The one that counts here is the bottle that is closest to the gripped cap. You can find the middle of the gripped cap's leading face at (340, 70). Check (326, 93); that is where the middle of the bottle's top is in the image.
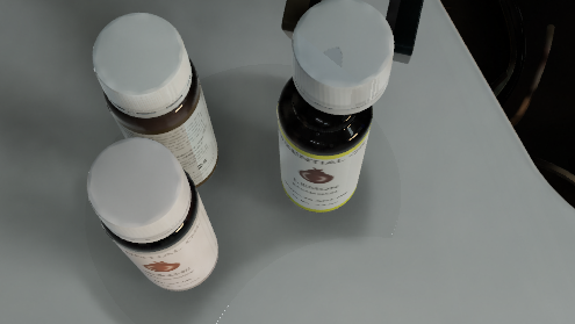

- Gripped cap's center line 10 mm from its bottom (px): (342, 49)
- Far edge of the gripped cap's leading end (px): (345, 26)
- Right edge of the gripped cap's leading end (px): (389, 74)
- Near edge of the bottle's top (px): (323, 125)
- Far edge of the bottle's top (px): (329, 62)
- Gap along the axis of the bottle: 14.6 mm
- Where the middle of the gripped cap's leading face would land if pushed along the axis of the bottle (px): (337, 95)
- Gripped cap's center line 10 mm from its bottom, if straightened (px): (343, 50)
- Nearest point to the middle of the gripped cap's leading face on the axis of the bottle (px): (328, 68)

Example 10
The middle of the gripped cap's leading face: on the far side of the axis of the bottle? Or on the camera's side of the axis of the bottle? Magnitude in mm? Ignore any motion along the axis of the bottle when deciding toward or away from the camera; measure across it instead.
0.1 mm to the camera's side

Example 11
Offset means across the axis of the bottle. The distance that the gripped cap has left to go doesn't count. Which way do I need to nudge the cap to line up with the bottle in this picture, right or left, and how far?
Left, 2.7 mm

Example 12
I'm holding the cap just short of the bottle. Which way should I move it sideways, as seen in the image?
Left.
